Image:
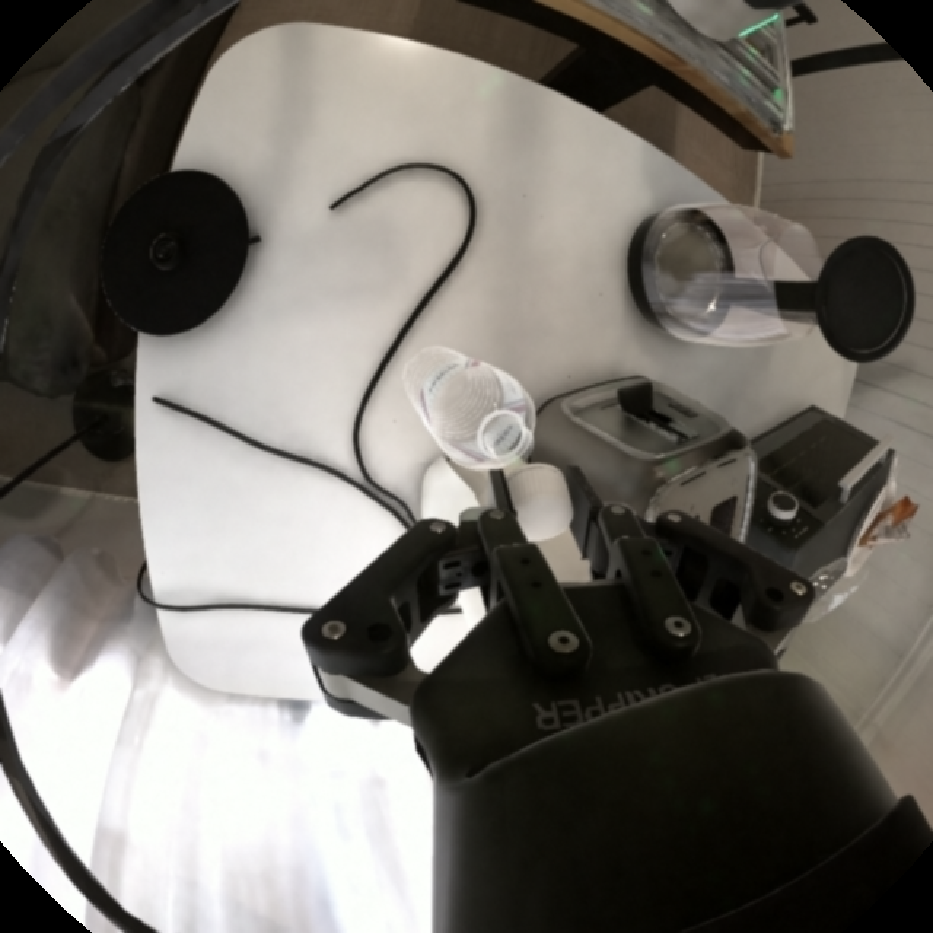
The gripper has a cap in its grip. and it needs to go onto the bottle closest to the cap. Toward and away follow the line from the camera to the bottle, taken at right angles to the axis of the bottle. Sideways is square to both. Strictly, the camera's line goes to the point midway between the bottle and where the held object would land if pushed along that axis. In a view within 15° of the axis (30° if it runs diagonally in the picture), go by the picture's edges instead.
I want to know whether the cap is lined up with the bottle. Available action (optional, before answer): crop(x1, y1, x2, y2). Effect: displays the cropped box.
crop(410, 360, 600, 550)
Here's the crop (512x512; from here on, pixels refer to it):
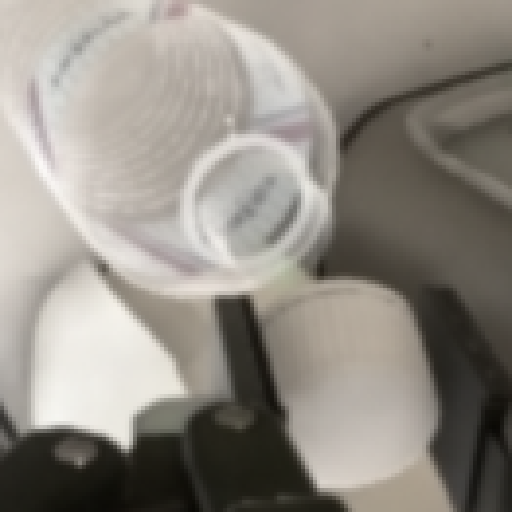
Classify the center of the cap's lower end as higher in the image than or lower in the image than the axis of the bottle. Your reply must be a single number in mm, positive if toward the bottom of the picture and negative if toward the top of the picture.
8
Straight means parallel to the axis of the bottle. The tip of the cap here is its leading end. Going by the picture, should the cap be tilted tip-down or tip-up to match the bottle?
tip-down
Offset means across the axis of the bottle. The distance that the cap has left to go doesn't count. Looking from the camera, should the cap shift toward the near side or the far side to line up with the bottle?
Far side
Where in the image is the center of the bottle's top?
(280, 231)
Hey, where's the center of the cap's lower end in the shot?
(331, 346)
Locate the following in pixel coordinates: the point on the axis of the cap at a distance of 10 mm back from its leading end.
(341, 393)
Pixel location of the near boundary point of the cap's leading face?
(277, 299)
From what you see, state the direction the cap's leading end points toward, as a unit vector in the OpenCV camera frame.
[-0.04, -0.66, 0.75]
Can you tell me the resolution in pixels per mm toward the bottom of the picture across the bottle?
5.3
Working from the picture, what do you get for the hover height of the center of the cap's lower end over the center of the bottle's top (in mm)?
42
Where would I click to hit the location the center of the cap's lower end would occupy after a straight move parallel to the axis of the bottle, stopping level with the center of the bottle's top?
(238, 252)
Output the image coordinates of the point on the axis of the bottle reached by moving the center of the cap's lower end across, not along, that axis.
(380, 319)
